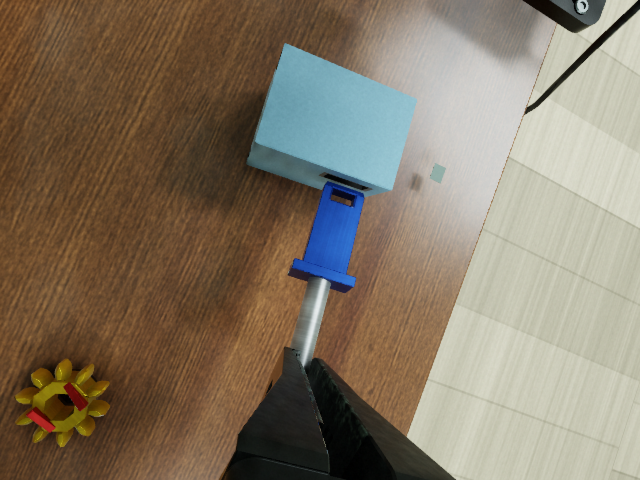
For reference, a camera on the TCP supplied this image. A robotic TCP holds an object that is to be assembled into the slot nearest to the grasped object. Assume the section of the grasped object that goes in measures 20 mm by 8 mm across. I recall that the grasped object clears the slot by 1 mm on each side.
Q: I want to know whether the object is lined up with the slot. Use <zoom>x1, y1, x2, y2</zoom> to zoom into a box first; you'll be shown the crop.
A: <zoom>260, 130, 440, 310</zoom>
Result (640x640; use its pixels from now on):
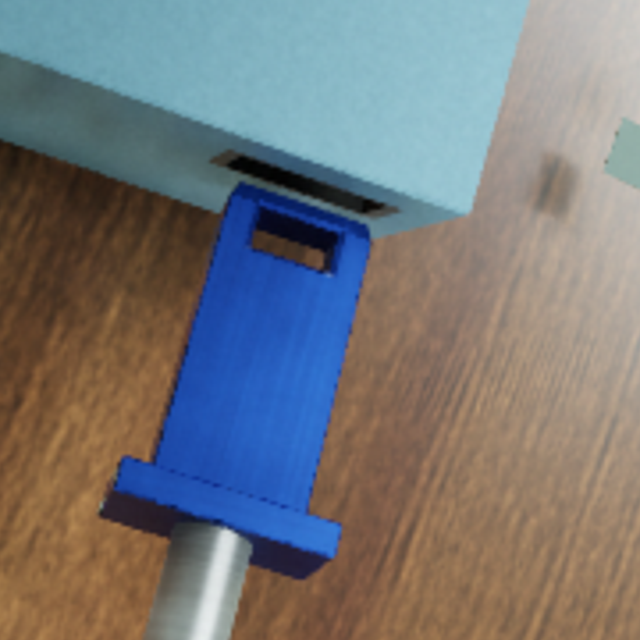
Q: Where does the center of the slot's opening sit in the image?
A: (304, 185)
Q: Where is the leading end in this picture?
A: (298, 212)
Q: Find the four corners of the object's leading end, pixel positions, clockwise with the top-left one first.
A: (238, 177), (372, 223), (356, 245), (226, 201)
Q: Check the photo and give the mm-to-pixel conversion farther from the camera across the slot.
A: 1.5
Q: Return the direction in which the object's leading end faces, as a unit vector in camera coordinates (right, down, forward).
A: [0.25, -0.89, 0.37]
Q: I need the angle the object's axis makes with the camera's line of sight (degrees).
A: 60
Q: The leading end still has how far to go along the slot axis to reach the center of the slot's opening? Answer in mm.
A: 5.2 mm
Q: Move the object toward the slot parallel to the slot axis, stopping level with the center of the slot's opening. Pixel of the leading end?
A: (309, 175)
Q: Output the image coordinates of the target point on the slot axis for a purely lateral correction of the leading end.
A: (294, 221)
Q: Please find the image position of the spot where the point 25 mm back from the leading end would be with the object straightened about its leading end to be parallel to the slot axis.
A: (247, 389)
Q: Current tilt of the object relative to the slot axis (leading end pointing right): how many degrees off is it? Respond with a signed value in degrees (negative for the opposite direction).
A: -1
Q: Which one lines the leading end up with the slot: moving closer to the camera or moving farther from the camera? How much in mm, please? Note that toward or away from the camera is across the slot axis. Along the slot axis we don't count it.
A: Can't tell exactly from this view: probably between 1.0 mm farther and 11.0 mm farther. I'd look again from closer, or from another side.
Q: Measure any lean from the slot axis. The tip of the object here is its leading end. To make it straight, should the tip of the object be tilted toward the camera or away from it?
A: The tip should be tilted 18° toward the camera.
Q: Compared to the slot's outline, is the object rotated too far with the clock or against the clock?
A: against
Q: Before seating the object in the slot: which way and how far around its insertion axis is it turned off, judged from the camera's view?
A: counterclockwise 7°
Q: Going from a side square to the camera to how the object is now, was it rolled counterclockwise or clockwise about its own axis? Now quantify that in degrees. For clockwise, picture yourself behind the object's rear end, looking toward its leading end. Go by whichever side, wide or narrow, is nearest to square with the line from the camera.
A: 8° clockwise
